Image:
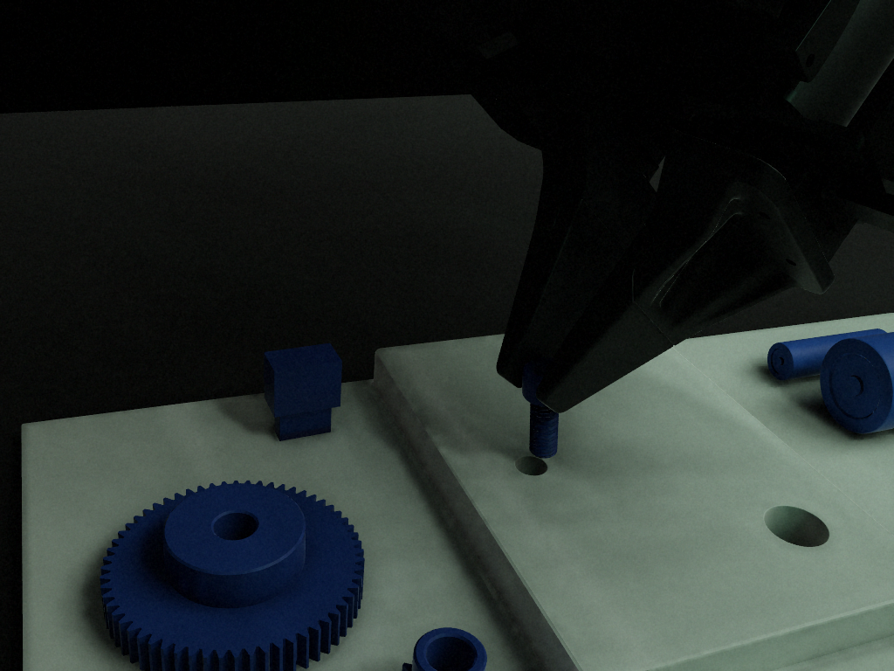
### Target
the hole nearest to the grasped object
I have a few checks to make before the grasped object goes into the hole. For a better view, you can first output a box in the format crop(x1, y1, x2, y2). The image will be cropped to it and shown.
crop(460, 360, 590, 490)
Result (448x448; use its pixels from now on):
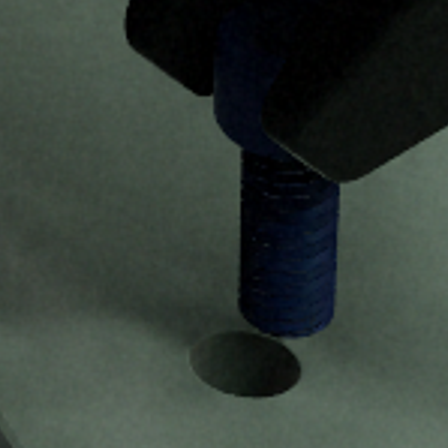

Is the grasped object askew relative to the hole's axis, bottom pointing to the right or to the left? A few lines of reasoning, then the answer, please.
Bottom at (286,309)
20 mm back along its center line: (292,114)
If it were straight, that would be at (319,102)
The difference has a component of 25.2 px to the left
At about 12.75 px/mm, that's 25.2 / 12.75 = 2.0 mm
Its top leans asin(2.0 / 20) = 6° that way, so its bottom points to the right
Answer: Right

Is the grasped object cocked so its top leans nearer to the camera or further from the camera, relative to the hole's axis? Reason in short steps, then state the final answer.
Bottom at (286,309)
20 mm back along its center line: (292,114)
If it were straight, that would be at (319,102)
The difference has a component of 13.9 px nearer to the camera
At about 6.46 px/mm, that's 13.9 / 6.46 = 2.2 mm
Its top leans asin(2.2 / 20) = 6° that way, so its bottom points further from the camera
Answer: Nearer

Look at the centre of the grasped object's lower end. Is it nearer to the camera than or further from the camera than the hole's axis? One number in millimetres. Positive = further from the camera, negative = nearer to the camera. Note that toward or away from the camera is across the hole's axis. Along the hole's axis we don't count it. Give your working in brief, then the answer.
Bottom at (286,309), hole at (245,363)
Gap along the axis ≈ 5.1 mm
Pushed straight in, it lands at (278,360)
Its miss has a component of 8.2 px further from the camera
Scale that way ≈ 7.01 px/mm
Offset = 8.2 / 7.01 = 1.2 mm
Answer: +1.2

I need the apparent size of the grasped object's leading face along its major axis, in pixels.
97

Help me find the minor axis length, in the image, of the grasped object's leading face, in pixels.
62

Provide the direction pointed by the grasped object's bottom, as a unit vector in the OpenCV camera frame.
[0.03, 0.84, 0.55]

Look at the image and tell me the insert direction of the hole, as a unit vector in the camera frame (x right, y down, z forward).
[-0.08, 0.88, 0.47]
